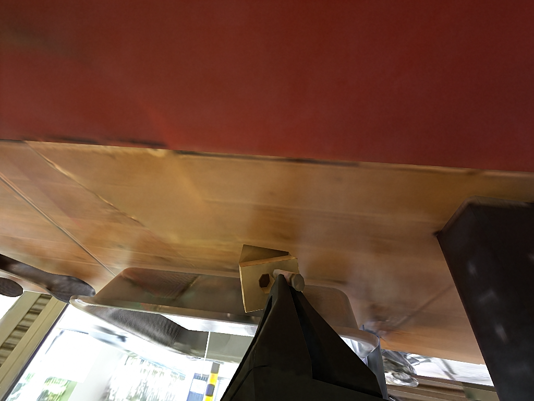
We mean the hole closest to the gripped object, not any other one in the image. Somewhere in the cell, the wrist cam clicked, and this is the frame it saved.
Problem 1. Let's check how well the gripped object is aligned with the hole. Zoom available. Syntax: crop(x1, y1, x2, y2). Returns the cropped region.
crop(210, 210, 310, 310)
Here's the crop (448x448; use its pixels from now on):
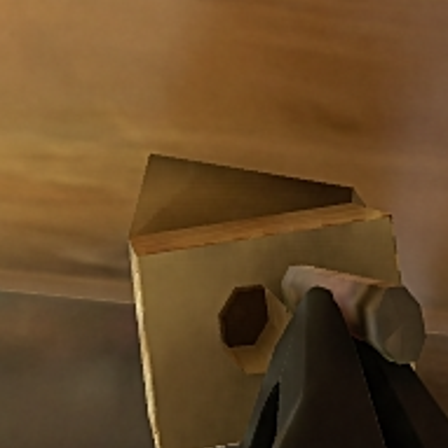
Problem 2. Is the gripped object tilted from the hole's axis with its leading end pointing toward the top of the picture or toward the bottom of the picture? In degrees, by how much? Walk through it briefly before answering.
Leading end at [299, 292]
50 mm back along its center line: [402, 324]
If it were straight, that would be at [379, 353]
The difference has a component of 28.0 px toward the top of the picture
At about 8.37 px/mm, that's 28.0 / 8.37 = 3.3 mm
Its back end leans asin(3.3 / 50) = 4° that way, so its leading end points toward the bottom of the picture
Final answer: down, 4 degrees
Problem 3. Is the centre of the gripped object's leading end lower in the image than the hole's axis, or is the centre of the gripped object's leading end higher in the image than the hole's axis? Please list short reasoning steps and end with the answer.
Leading end at [299, 292], hole at [254, 329]
Gap along the axis ≈ 5.2 mm
Pushed straight in, it lands at [293, 287]
Its miss has a component of 40.3 px toward the top of the picture
Scale that way ≈ 5.97 px/mm
Offset = 40.3 / 5.97 = 6.8 mm
Final answer: higher
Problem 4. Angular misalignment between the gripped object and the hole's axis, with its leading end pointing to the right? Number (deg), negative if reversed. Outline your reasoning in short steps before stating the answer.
Leading end at [299, 292]
50 mm back along its center line: [402, 324]
If it were straight, that would be at [379, 353]
The difference has a component of 23.7 px to the right
At about 7.8 px/mm, that's 23.7 / 7.8 = 3.0 mm
Its back end leans asin(3.0 / 50) = 3° that way, so its leading end points to the left
Final answer: -3
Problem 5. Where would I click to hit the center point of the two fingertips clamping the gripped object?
[320, 322]
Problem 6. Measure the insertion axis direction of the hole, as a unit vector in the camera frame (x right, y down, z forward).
[-0.16, 0.16, 0.97]
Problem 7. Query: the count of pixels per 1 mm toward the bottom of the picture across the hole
6.0
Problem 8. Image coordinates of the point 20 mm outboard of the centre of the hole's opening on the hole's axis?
[275, 353]
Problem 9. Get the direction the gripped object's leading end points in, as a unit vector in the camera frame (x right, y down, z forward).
[-0.22, 0.22, 0.95]
